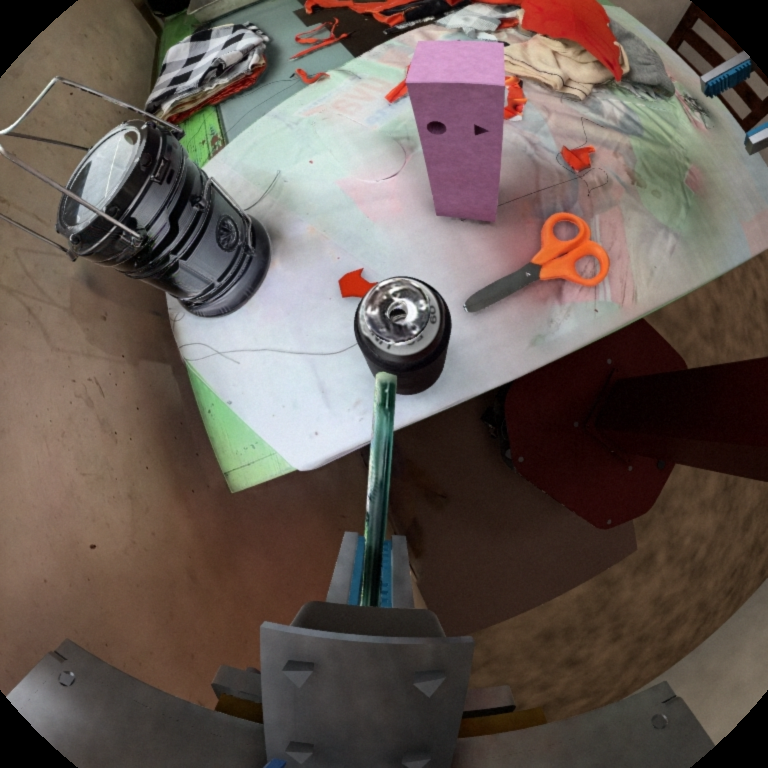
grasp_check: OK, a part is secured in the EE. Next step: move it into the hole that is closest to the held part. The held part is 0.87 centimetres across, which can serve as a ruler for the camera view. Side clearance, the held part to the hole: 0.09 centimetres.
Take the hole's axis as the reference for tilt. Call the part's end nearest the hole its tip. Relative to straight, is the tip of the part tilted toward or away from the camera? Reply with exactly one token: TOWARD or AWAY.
AWAY
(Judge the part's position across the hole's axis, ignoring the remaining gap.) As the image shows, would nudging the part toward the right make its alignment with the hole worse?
No
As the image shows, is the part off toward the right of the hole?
No
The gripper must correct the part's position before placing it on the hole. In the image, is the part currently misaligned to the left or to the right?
To the left
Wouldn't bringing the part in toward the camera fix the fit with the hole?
Yes
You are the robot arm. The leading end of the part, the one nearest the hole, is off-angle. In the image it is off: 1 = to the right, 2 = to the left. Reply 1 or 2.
2
